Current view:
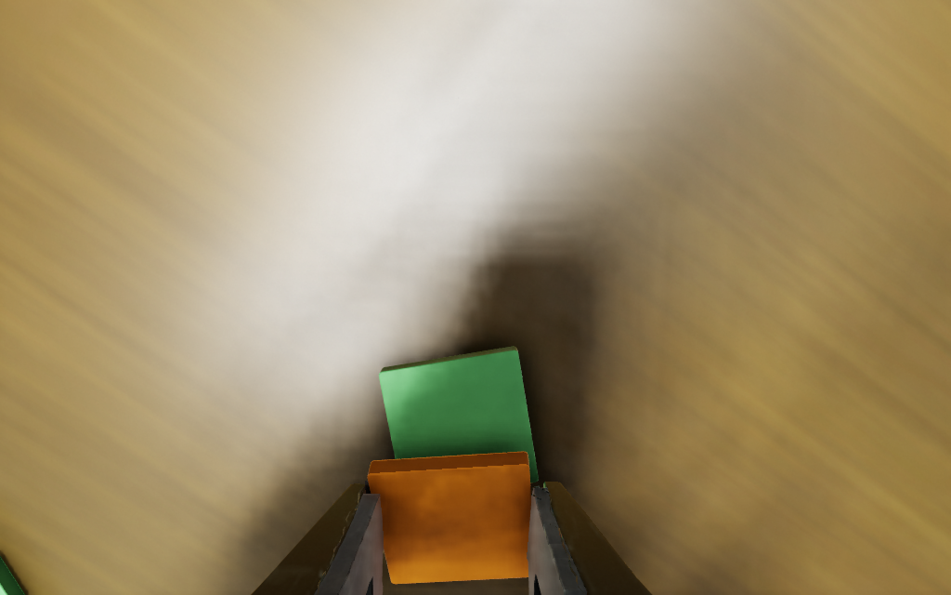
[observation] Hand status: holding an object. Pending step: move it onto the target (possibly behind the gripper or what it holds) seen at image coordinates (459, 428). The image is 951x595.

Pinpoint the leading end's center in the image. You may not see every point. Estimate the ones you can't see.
(456, 513)
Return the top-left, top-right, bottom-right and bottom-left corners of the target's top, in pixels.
(377, 372), (518, 349), (539, 482), (403, 504)
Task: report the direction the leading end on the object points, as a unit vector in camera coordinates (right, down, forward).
[0.01, -0.45, 0.89]
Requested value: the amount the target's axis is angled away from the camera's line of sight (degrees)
21°
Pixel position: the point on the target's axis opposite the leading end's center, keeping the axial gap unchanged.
(457, 448)
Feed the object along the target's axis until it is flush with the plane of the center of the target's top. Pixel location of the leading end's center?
(458, 487)
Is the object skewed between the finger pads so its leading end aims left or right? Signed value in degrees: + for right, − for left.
1
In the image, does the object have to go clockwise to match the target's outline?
No.
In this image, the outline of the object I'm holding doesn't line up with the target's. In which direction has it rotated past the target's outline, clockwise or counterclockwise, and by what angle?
Clockwise, 5°.
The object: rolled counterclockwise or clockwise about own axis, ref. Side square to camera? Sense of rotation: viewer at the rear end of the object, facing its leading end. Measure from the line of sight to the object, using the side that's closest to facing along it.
counterclockwise
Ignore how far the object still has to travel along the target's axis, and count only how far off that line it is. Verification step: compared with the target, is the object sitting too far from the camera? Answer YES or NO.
YES
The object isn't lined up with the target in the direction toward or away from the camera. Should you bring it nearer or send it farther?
Nearer
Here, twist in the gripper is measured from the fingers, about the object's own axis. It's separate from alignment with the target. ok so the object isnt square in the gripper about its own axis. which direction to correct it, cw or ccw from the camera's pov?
cw
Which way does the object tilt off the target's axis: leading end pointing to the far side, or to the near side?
near side
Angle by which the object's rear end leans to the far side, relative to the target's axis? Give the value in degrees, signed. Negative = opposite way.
18
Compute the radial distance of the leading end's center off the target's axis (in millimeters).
11.1 mm
